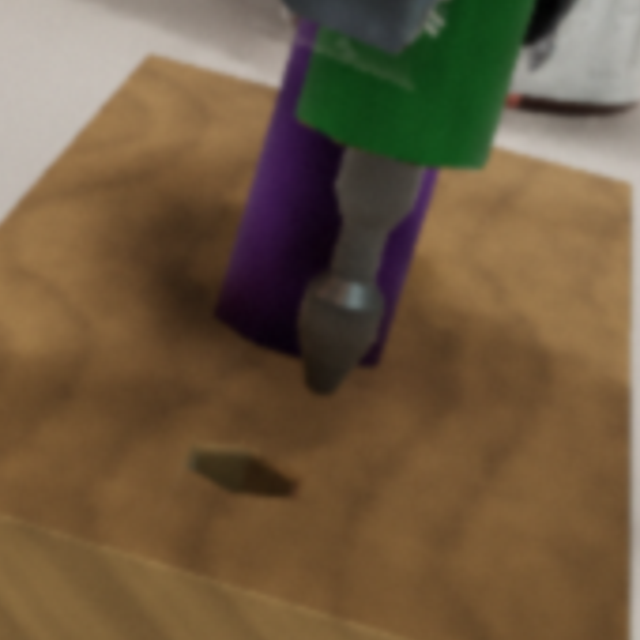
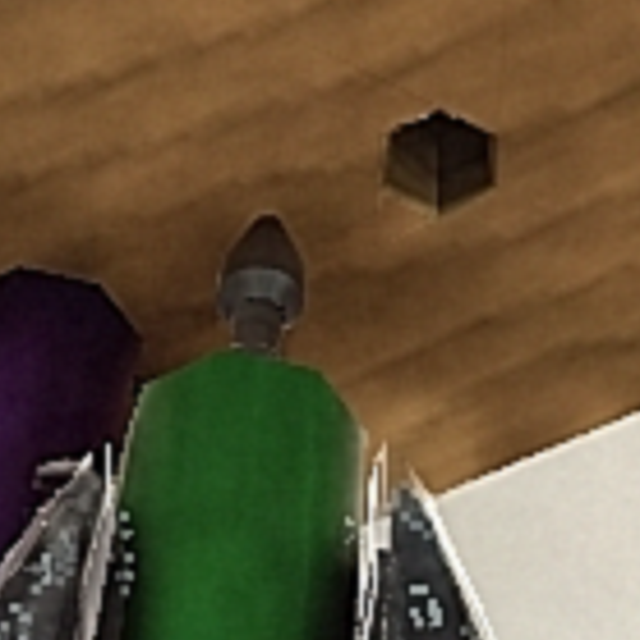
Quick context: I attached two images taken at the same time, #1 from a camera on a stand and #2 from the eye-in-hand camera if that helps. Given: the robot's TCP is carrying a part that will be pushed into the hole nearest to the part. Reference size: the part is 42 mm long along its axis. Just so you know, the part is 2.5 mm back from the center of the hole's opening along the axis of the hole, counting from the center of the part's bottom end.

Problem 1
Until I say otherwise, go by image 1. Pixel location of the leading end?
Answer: [318, 392]
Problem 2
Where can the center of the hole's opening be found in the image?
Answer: [244, 470]
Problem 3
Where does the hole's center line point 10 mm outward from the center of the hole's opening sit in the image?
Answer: [289, 307]
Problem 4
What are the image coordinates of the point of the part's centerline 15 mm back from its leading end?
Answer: [386, 153]
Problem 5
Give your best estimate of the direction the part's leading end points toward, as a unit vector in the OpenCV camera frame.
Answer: [-0.21, 0.93, 0.30]
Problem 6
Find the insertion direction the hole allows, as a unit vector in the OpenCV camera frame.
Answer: [-0.20, 0.93, 0.31]
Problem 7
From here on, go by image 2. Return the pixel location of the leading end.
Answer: [268, 225]
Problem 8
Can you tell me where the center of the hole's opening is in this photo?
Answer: [439, 163]
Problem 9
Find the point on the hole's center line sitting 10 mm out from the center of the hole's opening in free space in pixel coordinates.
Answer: [440, 284]
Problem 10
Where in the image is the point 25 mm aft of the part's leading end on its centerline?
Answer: [227, 584]
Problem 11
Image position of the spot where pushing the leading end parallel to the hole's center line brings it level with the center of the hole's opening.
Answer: [271, 196]
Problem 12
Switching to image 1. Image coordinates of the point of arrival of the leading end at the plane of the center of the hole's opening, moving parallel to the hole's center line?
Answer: [307, 431]
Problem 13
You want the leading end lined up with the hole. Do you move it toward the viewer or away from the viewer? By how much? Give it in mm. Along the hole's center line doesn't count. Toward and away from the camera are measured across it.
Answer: Toward, 9.1 mm
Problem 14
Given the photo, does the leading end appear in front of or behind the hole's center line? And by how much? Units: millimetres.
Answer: Behind, 9.1 mm
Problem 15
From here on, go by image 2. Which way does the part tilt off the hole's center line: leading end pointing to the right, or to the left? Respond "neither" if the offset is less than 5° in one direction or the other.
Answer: neither
